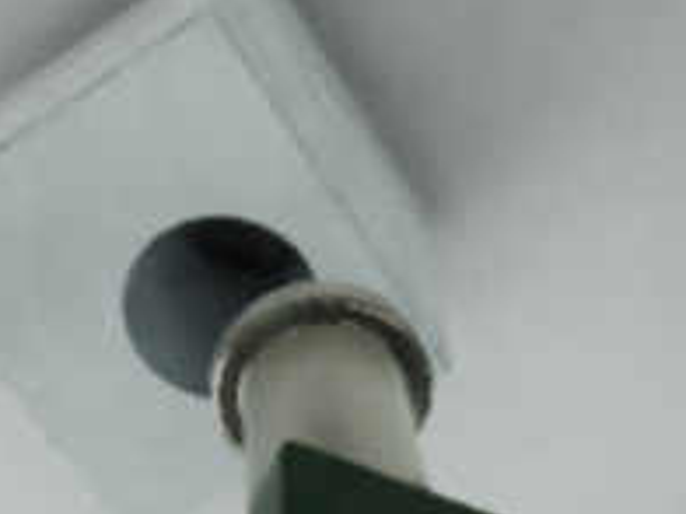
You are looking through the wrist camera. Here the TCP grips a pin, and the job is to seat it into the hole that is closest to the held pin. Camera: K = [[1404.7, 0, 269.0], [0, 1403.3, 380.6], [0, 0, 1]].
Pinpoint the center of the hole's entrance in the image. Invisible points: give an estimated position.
(222, 311)

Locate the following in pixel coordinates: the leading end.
(320, 375)

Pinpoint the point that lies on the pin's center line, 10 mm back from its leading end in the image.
(329, 438)

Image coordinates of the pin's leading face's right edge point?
(426, 385)

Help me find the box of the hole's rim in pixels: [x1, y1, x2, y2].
[122, 216, 322, 400]

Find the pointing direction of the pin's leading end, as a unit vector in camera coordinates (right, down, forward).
[-0.04, -0.50, 0.87]

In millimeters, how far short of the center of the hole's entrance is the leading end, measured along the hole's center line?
31 mm

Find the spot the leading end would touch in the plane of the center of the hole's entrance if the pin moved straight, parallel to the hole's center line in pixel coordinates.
(327, 244)

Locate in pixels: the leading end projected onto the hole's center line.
(190, 453)

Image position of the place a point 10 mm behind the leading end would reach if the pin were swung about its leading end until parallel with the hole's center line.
(316, 431)

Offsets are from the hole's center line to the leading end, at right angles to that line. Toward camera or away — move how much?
9 mm away from the camera.

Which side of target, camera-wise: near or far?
Near.

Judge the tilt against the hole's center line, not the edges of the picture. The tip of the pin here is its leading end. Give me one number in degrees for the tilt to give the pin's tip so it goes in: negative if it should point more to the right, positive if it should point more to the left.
-6°

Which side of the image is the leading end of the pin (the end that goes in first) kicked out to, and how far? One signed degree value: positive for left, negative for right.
6°
